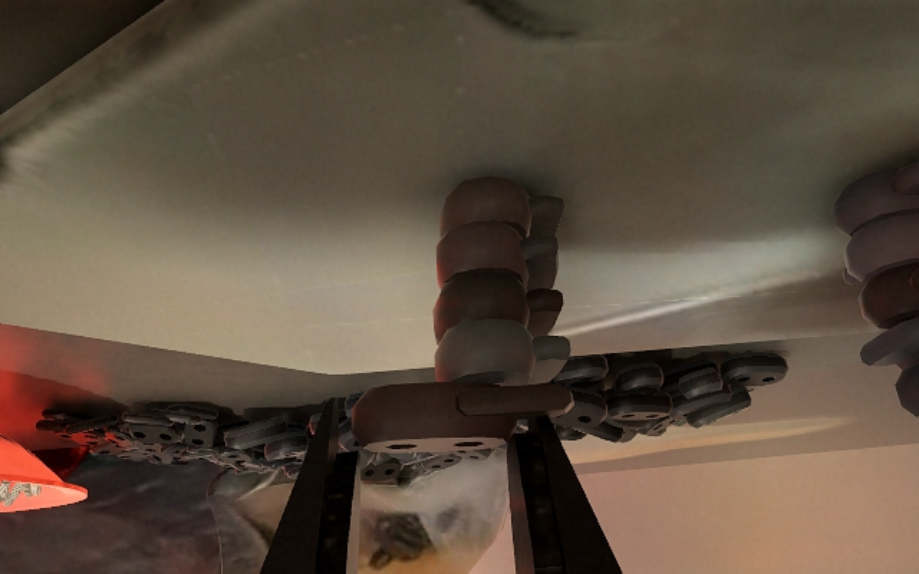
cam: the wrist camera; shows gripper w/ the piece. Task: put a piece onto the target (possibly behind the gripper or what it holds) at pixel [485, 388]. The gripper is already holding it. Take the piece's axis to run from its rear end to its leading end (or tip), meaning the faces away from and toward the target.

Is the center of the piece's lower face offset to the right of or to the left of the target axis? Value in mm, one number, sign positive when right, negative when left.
-7.3
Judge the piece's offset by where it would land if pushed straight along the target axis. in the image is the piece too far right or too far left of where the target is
too far left
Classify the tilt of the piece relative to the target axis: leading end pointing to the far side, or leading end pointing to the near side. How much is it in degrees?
0.1° to the near side
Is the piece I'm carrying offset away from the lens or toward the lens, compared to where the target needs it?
It's offset toward the lens.
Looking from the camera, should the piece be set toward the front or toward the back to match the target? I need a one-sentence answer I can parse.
It should be set toward the back.
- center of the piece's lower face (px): x=433, y=392
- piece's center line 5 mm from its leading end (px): x=434, y=429
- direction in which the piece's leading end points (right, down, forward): [-0.05, -0.93, 0.36]
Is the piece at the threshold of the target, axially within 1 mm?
yes
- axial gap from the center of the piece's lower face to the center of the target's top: 0.7 mm
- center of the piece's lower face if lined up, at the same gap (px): x=486, y=393
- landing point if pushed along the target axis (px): x=433, y=387
